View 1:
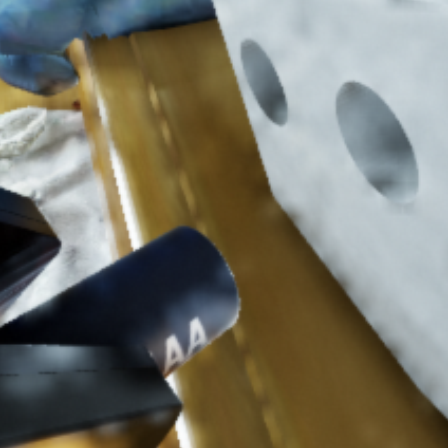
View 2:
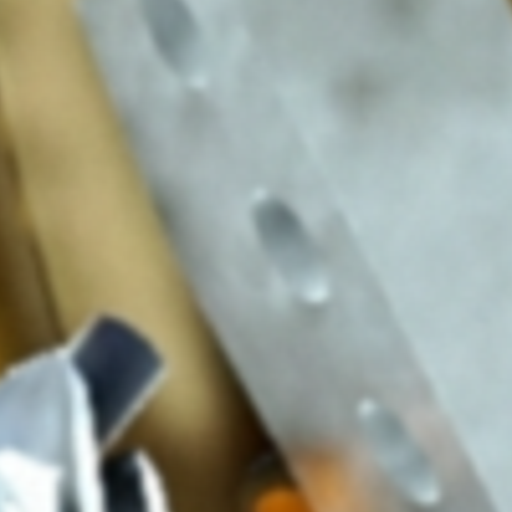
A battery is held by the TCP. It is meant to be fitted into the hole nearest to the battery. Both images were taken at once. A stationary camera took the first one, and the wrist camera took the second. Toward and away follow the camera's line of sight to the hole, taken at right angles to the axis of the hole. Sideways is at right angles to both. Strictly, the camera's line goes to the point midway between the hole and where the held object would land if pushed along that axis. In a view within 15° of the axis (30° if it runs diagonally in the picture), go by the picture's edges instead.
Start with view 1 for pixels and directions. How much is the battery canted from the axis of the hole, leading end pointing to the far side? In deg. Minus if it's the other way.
+21

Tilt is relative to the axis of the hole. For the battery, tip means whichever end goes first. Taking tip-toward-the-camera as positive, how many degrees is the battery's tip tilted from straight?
-21 degrees
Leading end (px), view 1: (205, 274)
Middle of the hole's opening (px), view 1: (373, 143)
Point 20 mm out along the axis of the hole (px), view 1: (254, 207)
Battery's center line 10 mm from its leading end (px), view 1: (134, 321)
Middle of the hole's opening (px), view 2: (288, 246)
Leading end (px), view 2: (131, 342)
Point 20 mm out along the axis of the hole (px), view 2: (185, 307)
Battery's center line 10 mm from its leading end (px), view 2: (93, 390)
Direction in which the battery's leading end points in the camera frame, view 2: [0.57, -0.68, 0.47]
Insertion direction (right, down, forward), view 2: [0.82, -0.45, 0.35]
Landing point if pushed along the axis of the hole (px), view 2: (280, 254)
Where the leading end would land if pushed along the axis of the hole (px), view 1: (383, 171)
